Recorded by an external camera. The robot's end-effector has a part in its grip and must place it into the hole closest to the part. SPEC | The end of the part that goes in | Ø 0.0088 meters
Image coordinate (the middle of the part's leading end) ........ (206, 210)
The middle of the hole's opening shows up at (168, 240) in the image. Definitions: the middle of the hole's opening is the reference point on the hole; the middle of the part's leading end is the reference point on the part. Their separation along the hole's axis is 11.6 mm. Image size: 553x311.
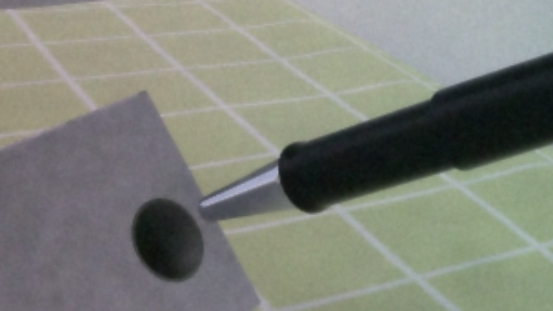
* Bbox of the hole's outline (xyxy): [135, 202, 200, 278]
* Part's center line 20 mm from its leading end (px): (335, 168)
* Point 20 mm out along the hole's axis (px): (285, 202)
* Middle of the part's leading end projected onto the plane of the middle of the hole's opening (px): (139, 232)
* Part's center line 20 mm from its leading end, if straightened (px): (334, 168)

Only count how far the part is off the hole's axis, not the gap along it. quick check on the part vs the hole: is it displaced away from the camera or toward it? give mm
toward the camera, 4.0 mm

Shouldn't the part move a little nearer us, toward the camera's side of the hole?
No

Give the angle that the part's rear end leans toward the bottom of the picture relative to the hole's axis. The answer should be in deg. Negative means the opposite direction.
0
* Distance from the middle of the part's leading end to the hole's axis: 4.5 mm
